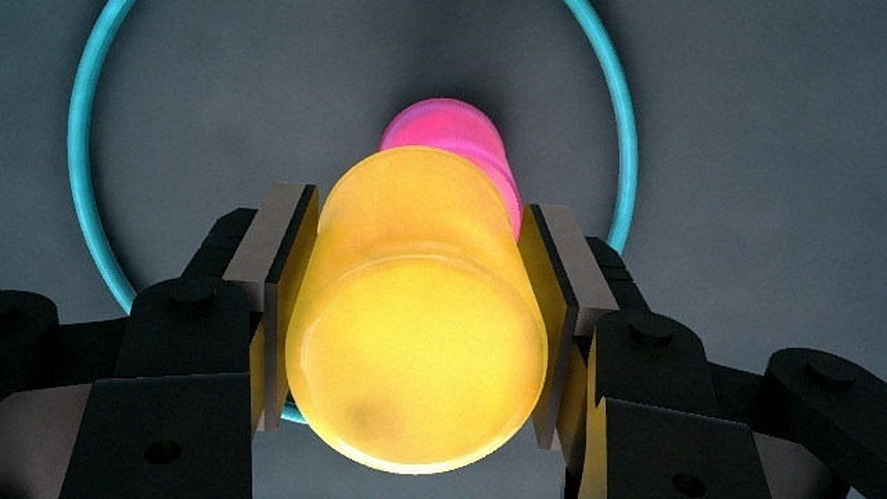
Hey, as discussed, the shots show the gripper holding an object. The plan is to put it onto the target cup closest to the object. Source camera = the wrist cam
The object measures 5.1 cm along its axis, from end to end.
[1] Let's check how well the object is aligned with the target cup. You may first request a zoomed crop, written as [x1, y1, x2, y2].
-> [190, 50, 590, 450]
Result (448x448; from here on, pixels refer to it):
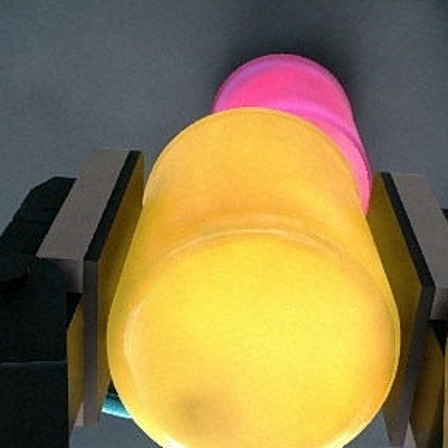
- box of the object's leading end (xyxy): [143, 107, 359, 312]

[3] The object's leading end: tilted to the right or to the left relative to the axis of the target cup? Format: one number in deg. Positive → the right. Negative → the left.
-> 0
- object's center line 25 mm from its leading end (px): (253,269)

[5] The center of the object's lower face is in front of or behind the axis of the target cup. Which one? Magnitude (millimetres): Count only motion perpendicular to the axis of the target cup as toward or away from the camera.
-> 3.0 mm behind

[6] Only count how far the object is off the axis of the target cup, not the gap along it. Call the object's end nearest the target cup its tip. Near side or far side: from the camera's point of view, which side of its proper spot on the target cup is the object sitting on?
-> Far side
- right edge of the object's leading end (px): (360,206)
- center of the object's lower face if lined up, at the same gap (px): (291,194)
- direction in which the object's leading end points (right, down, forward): [-0.04, -0.33, 0.94]
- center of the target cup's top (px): (291,192)
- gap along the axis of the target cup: 1.0 mm

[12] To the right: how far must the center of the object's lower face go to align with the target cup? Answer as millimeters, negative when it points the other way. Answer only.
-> 7.0

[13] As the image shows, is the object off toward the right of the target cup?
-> No
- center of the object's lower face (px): (252,214)
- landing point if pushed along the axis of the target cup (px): (252,212)
